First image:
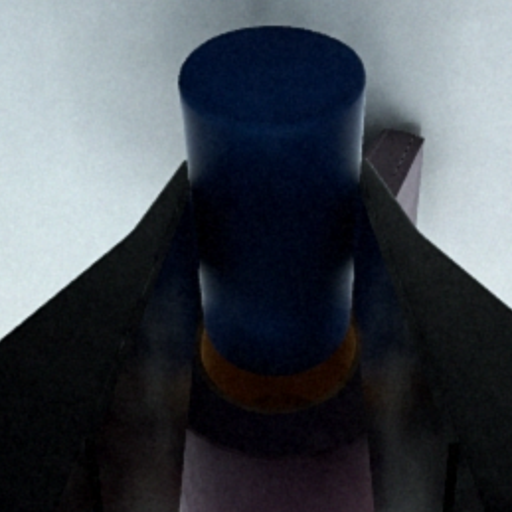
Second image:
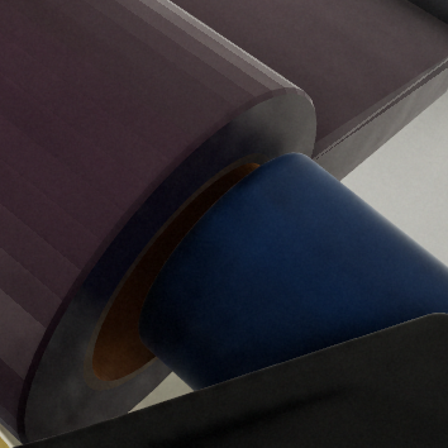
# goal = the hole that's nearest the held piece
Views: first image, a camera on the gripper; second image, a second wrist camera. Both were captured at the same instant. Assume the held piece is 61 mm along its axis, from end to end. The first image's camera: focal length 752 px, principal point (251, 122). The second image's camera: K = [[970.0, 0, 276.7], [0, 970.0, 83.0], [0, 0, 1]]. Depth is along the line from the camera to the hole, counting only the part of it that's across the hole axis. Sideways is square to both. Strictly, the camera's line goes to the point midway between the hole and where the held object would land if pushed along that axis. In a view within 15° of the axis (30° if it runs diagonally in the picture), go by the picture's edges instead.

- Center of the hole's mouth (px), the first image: (278, 341)
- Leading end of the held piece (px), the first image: (277, 317)
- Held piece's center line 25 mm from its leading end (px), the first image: (276, 231)
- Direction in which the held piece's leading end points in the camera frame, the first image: [0.03, 0.80, 0.60]
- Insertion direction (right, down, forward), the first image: [0.05, 0.83, 0.55]
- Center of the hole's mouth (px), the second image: (187, 273)
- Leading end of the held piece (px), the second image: (224, 245)
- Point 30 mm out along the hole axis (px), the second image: (396, 439)
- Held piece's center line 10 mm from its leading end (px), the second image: (286, 300)
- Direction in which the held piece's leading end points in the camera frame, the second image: [-0.74, -0.58, 0.35]
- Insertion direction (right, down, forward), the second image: [-0.78, -0.53, 0.34]
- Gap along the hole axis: 1.1 mm
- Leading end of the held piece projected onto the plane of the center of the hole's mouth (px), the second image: (217, 240)
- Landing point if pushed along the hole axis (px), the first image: (277, 320)
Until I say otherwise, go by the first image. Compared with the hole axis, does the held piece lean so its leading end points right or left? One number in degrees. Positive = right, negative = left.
-1
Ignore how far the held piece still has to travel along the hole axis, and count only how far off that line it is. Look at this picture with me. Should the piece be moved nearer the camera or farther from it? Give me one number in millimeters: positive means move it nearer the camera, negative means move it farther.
+5.5 mm
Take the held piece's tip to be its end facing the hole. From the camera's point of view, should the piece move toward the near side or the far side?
Toward the near side.
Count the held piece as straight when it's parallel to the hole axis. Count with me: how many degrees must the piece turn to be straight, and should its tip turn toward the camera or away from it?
4 degrees, toward the camera.
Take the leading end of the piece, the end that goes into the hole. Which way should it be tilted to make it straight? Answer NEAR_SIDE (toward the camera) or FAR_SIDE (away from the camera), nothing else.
NEAR_SIDE
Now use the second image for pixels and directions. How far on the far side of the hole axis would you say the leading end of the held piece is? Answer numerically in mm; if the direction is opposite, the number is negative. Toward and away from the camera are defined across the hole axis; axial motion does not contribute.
1.6
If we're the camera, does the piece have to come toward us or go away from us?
toward us
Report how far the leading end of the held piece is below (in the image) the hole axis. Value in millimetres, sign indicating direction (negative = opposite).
-5.2
